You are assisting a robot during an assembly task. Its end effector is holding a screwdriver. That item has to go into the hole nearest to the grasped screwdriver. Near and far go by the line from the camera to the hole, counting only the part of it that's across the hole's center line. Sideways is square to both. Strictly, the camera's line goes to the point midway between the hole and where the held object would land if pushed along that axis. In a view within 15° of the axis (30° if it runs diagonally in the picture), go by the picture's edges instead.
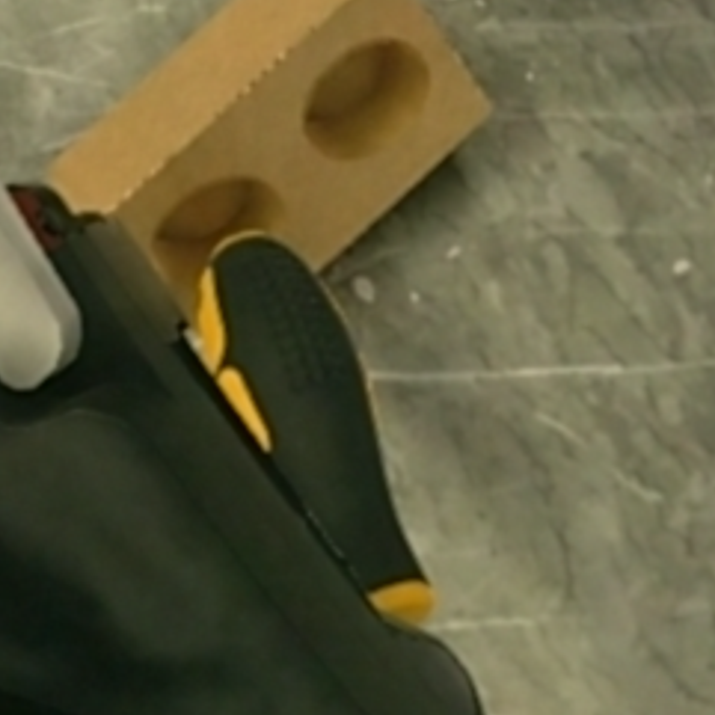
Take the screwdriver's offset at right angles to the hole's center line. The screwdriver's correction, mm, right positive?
-2 mm
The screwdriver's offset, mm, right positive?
2 mm
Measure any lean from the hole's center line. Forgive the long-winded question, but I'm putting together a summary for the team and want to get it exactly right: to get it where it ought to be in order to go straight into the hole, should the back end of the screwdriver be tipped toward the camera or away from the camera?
Toward
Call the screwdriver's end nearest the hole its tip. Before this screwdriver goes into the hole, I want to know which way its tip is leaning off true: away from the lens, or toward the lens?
Toward the lens
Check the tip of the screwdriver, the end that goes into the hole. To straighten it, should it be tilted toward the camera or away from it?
Away from it
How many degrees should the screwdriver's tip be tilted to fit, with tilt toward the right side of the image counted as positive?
-8°
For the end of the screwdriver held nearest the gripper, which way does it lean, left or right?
left
